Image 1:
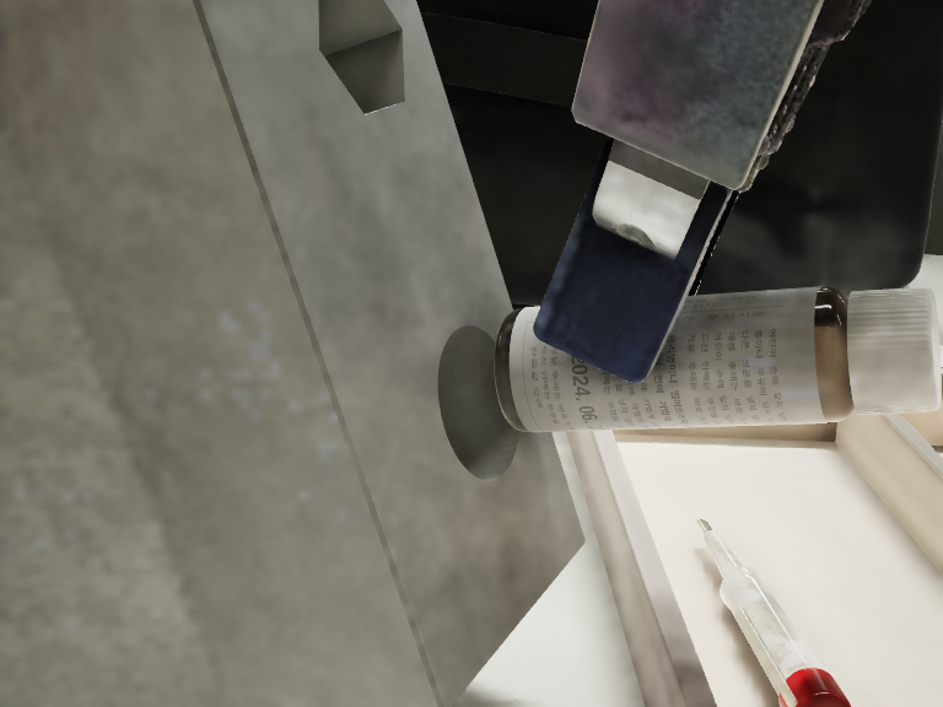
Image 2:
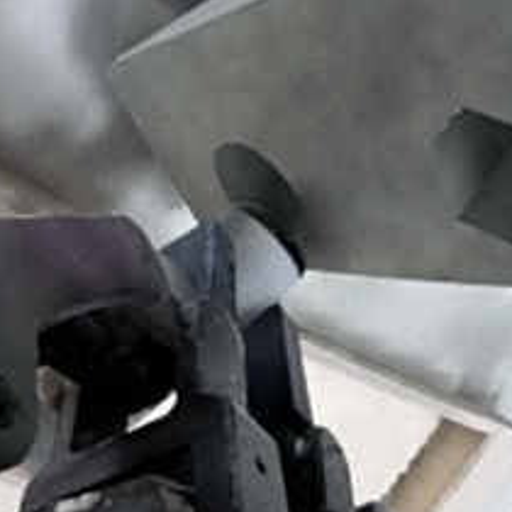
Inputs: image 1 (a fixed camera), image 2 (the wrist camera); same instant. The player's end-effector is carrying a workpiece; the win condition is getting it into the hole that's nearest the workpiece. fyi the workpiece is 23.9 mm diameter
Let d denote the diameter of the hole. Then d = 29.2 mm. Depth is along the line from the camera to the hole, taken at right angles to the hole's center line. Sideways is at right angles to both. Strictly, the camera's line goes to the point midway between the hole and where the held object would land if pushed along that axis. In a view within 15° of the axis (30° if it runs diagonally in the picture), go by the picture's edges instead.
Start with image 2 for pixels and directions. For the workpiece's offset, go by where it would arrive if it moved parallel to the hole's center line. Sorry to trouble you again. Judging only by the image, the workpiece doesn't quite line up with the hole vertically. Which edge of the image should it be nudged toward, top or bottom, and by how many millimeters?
Top, 10.0 mm
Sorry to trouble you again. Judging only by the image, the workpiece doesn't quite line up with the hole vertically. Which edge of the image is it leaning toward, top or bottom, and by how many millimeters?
Bottom, 10.0 mm
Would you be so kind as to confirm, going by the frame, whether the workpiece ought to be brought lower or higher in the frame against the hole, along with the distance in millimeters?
Higher, 10.0 mm
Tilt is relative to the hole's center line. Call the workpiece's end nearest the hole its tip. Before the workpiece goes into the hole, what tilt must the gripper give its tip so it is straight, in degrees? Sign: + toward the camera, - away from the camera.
-10°
